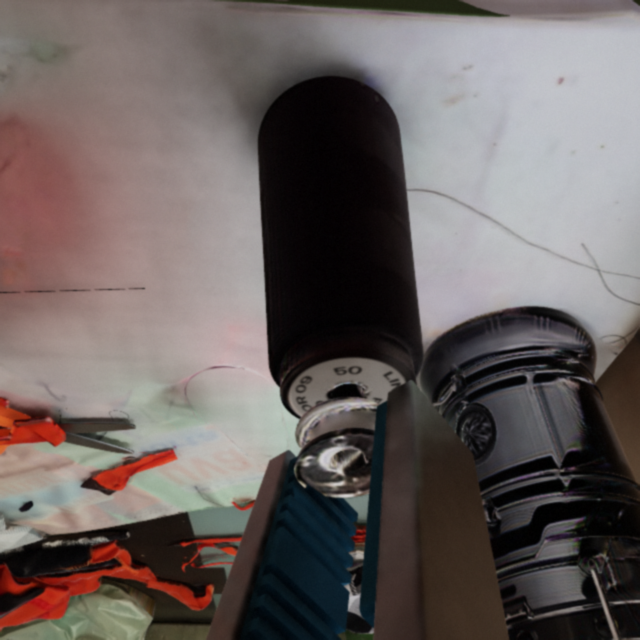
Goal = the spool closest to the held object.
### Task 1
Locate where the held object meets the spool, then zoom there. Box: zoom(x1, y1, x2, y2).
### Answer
zoom(240, 280, 520, 560)
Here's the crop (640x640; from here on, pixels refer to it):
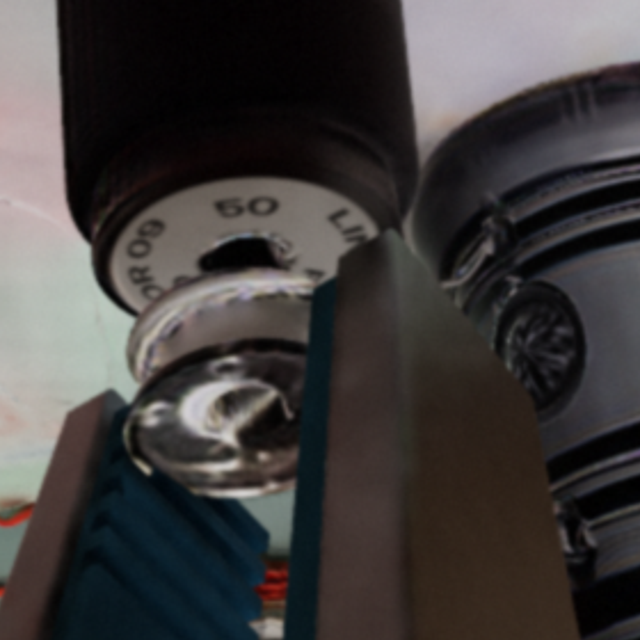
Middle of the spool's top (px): (247, 259)
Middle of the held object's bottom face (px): (238, 341)
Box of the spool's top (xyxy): [91, 162, 404, 340]
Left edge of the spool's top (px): (91, 268)
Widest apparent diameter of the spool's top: 313 px
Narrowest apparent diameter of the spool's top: 178 px
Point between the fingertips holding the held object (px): (291, 413)
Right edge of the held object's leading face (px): (350, 329)
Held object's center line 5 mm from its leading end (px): (244, 385)
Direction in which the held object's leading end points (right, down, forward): [-0.07, -0.65, 0.76]
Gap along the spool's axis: 11.5 mm
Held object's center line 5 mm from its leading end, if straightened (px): (241, 389)
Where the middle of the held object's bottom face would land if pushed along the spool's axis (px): (232, 240)
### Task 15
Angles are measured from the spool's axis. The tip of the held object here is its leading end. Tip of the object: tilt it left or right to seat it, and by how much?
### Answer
Right by 3°
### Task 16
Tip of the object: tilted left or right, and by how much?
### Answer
Left by 3°
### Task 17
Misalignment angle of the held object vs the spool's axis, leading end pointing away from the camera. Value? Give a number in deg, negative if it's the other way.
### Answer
+8
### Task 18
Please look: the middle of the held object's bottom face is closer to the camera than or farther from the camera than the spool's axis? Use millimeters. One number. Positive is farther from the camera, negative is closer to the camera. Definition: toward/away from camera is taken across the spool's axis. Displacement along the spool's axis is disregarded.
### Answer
-3.6
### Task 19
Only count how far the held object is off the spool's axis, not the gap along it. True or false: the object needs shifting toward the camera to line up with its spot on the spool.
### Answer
False
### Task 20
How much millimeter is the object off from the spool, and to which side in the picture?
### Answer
1.4 mm to the left
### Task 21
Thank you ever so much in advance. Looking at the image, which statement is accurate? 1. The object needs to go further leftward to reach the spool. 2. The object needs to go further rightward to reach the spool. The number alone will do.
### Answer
2
